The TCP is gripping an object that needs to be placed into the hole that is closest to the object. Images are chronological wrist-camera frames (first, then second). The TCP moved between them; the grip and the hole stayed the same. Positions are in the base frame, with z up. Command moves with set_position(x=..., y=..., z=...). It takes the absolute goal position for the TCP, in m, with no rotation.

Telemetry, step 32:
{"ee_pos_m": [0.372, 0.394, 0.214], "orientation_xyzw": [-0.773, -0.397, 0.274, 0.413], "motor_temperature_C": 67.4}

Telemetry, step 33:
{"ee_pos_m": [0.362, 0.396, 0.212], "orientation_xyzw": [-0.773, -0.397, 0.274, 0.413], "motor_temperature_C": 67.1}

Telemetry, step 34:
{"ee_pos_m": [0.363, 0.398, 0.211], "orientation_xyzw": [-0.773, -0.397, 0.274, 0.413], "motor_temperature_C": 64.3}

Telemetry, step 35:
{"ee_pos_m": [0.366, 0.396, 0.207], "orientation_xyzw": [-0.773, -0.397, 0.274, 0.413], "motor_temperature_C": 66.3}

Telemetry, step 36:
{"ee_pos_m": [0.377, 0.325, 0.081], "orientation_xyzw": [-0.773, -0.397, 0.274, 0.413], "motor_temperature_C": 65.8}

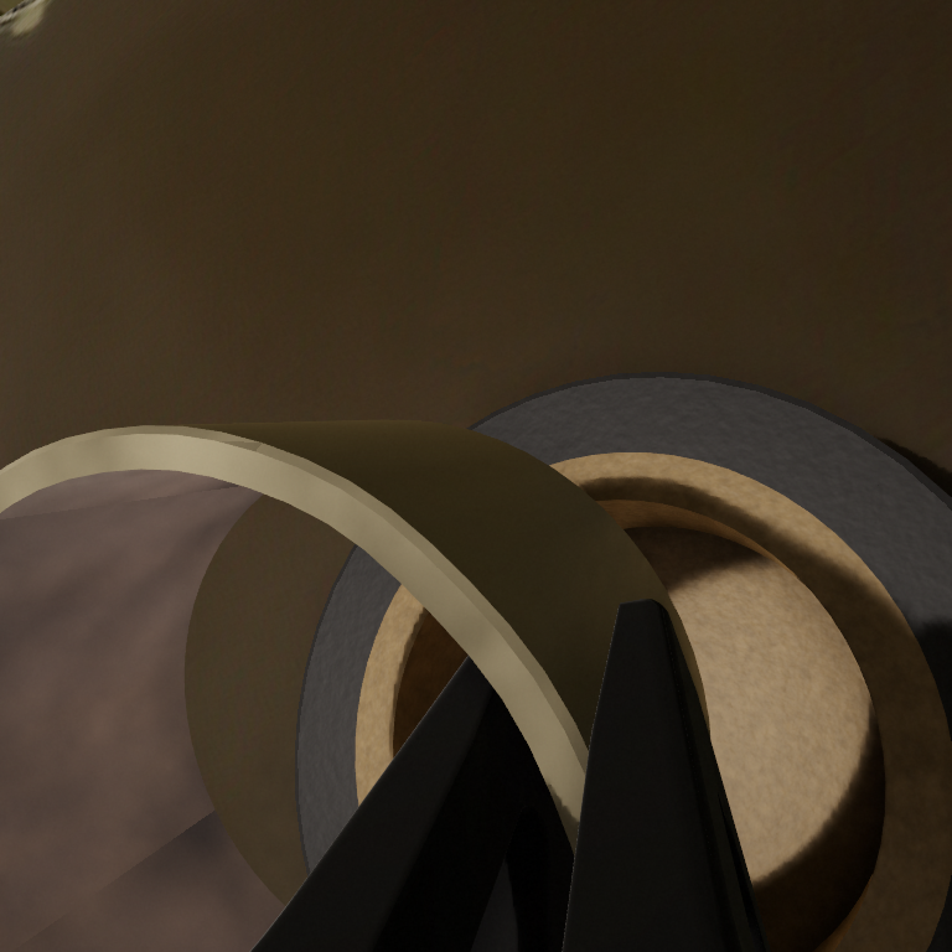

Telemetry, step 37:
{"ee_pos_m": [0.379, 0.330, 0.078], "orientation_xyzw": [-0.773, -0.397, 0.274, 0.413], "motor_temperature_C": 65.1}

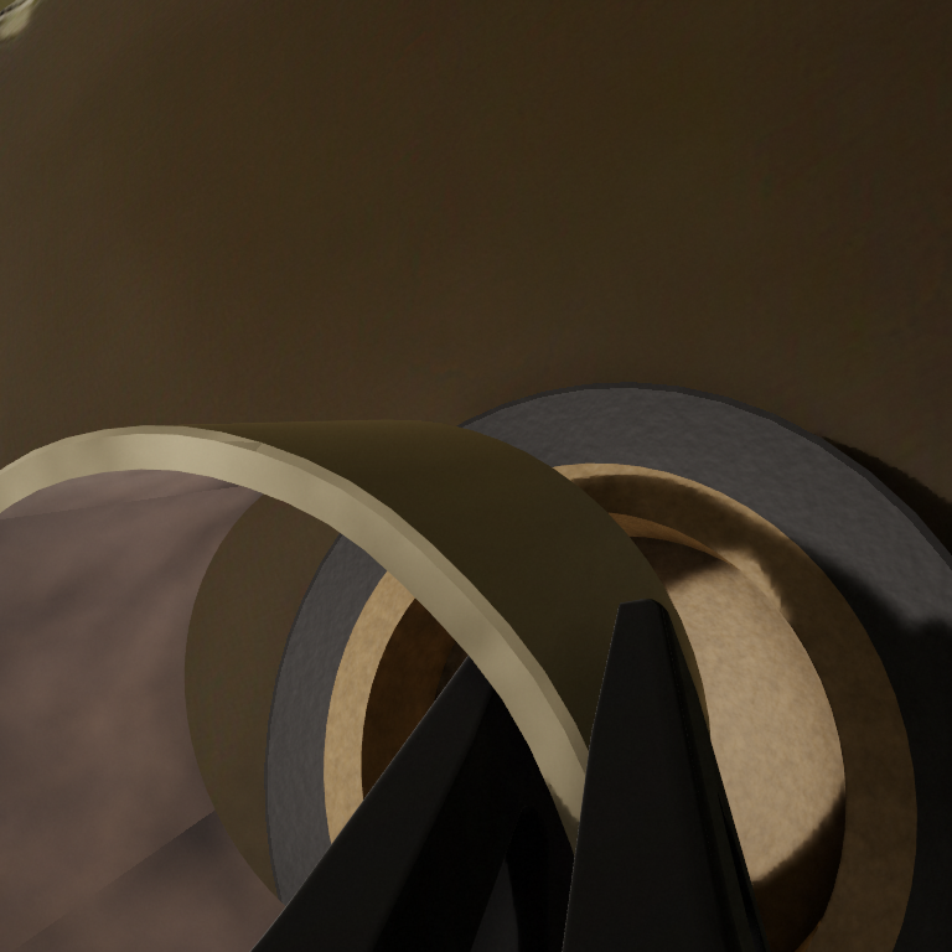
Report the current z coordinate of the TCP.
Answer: 0.078
